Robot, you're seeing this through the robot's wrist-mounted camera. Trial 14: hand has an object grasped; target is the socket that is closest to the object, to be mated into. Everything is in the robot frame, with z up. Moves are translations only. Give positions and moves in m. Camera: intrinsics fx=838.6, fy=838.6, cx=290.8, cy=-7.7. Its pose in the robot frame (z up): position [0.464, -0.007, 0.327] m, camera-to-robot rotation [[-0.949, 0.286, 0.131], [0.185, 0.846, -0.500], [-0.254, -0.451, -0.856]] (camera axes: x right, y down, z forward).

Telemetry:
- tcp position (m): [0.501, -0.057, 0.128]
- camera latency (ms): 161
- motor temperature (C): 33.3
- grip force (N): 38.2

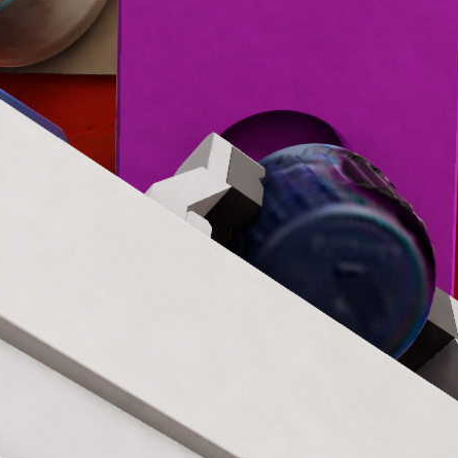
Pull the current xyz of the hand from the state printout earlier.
[0.501, -0.057, 0.128]

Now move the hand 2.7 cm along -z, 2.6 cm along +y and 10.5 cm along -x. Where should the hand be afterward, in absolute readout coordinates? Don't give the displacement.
[0.396, -0.031, 0.101]
